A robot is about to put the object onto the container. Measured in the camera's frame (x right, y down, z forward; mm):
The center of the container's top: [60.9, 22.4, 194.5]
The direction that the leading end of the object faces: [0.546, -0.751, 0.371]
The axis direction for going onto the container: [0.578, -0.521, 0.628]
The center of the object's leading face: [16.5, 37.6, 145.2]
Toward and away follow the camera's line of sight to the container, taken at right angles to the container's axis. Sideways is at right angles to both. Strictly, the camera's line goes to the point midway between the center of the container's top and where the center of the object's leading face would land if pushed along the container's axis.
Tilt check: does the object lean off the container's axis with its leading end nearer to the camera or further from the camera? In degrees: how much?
19° nearer
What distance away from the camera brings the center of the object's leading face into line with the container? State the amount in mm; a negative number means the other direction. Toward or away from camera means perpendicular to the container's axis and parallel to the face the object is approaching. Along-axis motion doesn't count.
+17.0
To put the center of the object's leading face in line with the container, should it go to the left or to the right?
Right
